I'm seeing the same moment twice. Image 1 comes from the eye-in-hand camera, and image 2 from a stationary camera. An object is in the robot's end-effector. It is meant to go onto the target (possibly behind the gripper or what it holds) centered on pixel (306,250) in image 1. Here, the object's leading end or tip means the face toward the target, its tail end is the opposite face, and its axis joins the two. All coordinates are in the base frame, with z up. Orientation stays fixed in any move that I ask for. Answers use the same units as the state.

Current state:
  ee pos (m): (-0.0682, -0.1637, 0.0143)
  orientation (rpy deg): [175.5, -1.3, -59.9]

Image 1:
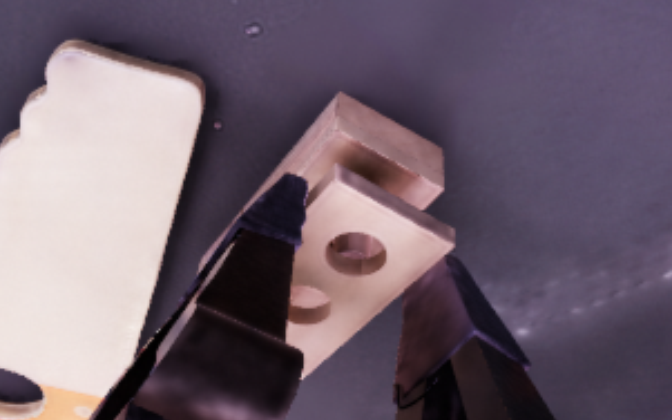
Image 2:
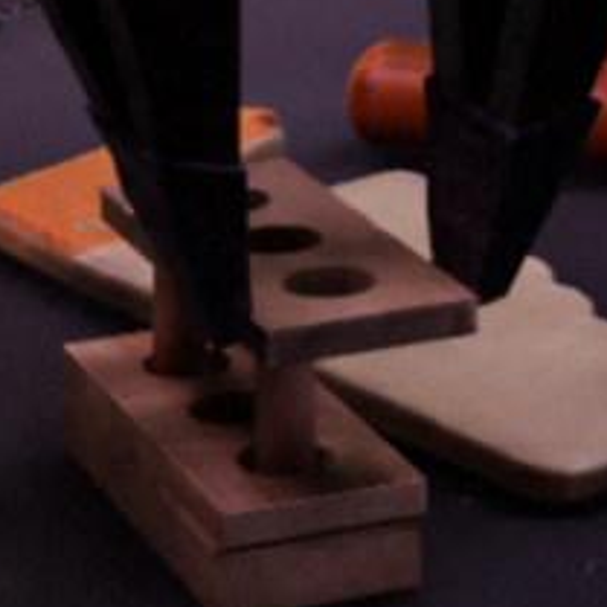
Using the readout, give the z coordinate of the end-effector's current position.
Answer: 0.0143
